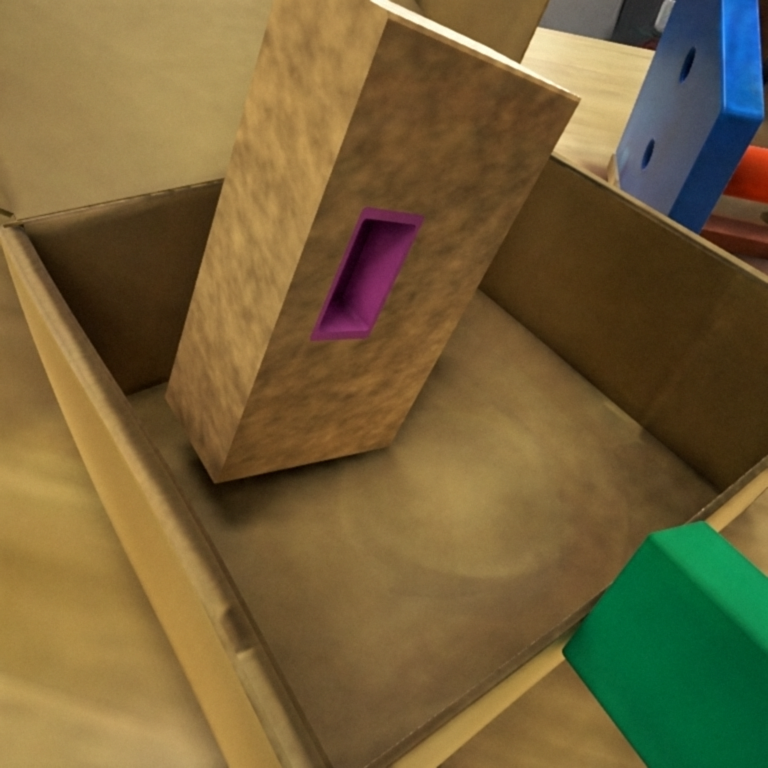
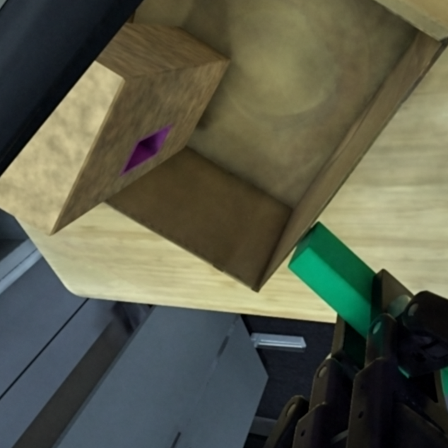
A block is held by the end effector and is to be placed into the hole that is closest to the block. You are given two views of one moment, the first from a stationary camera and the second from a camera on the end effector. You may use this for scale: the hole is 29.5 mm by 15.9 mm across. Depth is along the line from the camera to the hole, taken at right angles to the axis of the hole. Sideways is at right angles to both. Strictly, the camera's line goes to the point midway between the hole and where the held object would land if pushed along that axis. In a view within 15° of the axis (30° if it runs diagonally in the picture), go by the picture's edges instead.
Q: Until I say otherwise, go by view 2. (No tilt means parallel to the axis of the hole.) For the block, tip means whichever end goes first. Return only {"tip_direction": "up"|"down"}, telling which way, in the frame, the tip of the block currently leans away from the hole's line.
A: {"tip_direction": "up"}
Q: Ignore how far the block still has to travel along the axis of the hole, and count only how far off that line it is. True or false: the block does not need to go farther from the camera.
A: True
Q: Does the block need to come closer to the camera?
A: Yes.
